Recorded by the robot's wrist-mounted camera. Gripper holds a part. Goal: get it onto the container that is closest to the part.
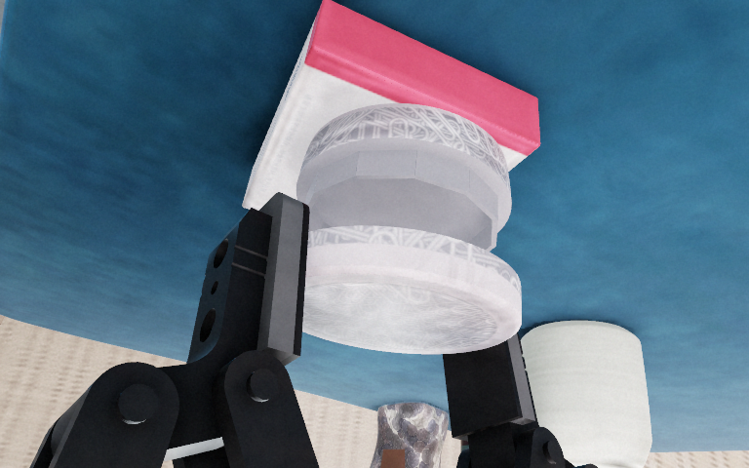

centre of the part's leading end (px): [392, 284]
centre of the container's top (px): [399, 232]
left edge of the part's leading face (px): [271, 270]
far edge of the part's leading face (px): [389, 320]
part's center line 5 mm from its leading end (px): [390, 302]
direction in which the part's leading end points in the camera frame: [0.12, -0.89, 0.45]
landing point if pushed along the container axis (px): [399, 217]
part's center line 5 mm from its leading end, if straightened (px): [390, 302]
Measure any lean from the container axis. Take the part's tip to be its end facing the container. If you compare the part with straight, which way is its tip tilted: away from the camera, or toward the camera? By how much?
Toward the camera, 3 degrees
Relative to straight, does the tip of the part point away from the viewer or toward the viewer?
toward
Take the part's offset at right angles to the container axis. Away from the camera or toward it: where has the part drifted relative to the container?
Toward it
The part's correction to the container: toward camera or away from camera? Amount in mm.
Away from camera, 8.1 mm.
